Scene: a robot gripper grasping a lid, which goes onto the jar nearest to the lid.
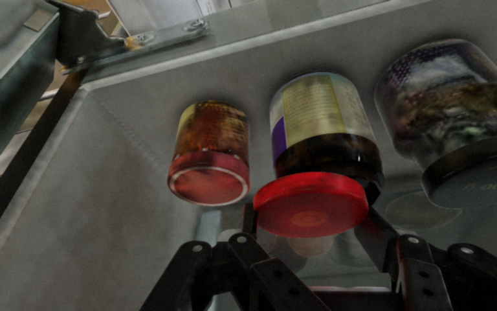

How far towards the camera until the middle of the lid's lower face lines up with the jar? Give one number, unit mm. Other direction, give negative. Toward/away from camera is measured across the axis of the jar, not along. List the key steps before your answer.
Leading end at (307, 201), jar at (332, 200)
Gap along the axis ≈ 2.6 mm
Pushed straight on, it lands at (306, 197)
Its miss has a component of 6.6 px closer to the camera
Scale that way ≈ 0.77 px/mm
Offset = 6.6 / 0.77 = 8.6 mm
=> -8.6
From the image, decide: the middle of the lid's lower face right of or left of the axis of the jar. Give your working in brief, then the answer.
Leading end at (307, 201), jar at (332, 200)
Gap along the axis ≈ 2.6 mm
Pushed straight on, it lands at (306, 197)
Its miss has a component of 24.6 px left
Scale that way ≈ 1.71 px/mm
Offset = 24.6 / 1.71 = 14.4 mm
=> left
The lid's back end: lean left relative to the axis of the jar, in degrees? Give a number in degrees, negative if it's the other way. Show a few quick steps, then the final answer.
Leading end at (307, 201)
10 mm back along its center line: (309, 217)
If it were straight, that would be at (309, 217)
The difference has a component of 0.5 px left
At about 1.79 px/mm, that's 0.5 / 1.79 = 0.3 mm
Its back end leans asin(0.3 / 10) = 2° that way, so its leading end points right
=> 2
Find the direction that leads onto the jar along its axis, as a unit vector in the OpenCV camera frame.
[0.00, -0.79, 0.61]
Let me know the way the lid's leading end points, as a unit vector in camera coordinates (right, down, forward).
[0.02, -0.80, 0.60]
